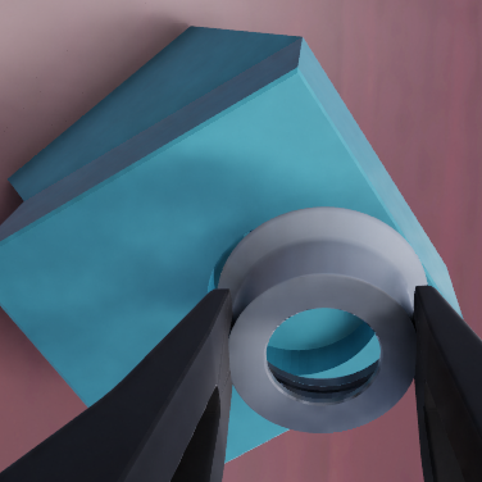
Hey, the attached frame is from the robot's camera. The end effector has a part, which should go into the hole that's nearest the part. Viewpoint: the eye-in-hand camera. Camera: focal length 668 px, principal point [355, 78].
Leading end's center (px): [323, 299]
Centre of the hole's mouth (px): [296, 300]
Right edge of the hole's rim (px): [385, 302]
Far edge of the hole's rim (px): [294, 375]
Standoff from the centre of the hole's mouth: 0.0281 m
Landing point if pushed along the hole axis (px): [323, 225]
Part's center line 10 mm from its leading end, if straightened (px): [323, 334]

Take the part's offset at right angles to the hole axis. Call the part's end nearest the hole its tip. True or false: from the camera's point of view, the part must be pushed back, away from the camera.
True

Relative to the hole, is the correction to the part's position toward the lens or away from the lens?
Away from the lens

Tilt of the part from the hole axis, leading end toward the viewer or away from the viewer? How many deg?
Toward, 2°

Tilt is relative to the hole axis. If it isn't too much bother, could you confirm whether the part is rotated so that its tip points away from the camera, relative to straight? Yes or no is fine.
No

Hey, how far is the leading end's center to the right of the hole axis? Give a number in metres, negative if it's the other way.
+0.0054

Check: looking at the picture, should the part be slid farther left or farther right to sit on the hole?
Farther left
